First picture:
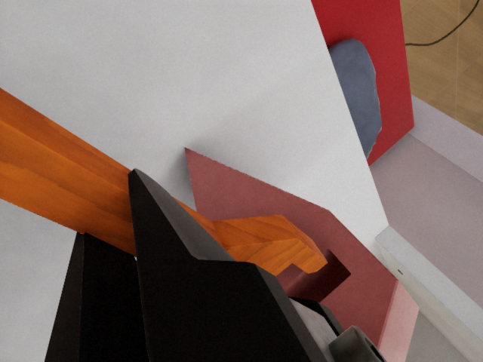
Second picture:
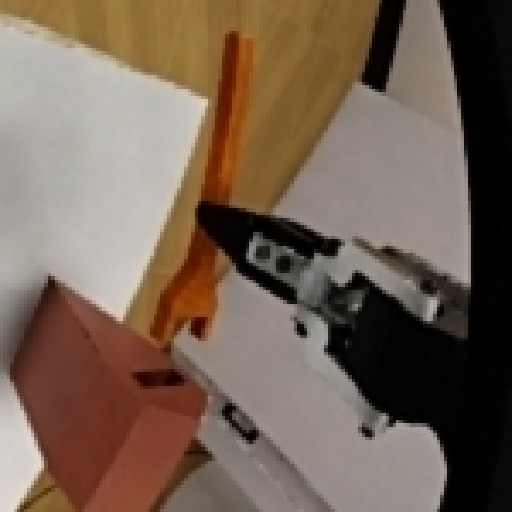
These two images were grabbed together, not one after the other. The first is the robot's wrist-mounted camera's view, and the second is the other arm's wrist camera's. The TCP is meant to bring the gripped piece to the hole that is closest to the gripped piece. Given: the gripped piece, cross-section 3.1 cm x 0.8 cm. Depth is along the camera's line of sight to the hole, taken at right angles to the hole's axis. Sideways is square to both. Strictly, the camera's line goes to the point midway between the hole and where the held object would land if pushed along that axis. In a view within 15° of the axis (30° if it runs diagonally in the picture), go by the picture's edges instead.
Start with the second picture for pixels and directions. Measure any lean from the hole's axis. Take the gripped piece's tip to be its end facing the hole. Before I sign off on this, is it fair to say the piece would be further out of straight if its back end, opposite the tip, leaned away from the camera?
Yes

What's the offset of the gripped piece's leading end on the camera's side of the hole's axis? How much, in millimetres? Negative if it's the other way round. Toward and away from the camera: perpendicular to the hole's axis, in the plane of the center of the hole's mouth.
0

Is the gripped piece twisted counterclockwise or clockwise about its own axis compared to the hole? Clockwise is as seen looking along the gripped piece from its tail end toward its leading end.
clockwise

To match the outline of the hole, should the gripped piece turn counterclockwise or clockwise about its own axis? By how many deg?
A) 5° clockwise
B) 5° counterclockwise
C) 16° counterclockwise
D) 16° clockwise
B

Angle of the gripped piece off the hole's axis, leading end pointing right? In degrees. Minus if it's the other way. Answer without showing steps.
9

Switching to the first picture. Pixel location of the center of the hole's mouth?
(297, 298)

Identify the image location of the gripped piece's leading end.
(272, 288)

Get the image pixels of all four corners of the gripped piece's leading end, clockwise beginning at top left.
(223, 311), (312, 239), (328, 262), (233, 338)

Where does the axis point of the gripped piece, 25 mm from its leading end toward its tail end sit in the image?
(211, 255)

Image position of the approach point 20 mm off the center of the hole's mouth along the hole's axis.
(268, 286)

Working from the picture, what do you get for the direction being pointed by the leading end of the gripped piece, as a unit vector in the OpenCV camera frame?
[0.57, 0.47, 0.68]

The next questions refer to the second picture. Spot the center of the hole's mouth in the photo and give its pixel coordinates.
(159, 378)

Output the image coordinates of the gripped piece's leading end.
(178, 338)

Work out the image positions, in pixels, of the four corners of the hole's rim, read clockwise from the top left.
(128, 372), (173, 368), (187, 383), (143, 388)

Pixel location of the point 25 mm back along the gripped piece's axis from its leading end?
(197, 275)

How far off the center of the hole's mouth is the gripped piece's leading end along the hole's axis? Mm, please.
18 mm

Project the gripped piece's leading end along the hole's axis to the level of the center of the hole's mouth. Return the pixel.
(159, 378)

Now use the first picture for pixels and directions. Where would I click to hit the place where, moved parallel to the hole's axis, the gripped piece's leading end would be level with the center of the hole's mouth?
(297, 299)
